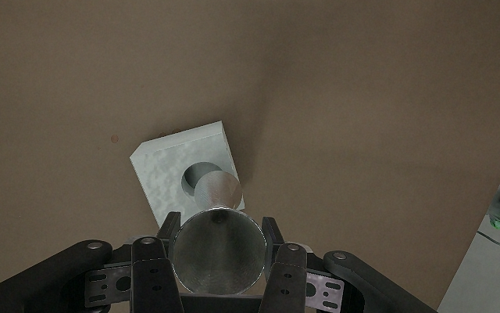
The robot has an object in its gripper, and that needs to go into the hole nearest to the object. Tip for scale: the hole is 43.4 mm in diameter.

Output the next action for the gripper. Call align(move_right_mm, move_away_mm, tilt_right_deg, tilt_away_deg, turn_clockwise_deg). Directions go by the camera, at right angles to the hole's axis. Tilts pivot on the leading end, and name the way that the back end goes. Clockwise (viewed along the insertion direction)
align(-13.3, 1.5, 0, 12, 0)

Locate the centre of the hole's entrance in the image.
(204, 183)

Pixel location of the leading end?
(218, 194)

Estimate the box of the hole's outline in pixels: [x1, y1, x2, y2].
[181, 161, 227, 203]

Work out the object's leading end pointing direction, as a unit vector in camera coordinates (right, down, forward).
[-0.11, -0.13, 0.98]

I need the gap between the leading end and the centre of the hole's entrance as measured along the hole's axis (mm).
26 mm

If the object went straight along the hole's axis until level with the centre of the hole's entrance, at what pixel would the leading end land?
(218, 182)

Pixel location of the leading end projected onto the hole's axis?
(203, 195)

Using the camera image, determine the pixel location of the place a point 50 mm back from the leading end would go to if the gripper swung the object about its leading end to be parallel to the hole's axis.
(218, 224)

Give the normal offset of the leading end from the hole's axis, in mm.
13 mm
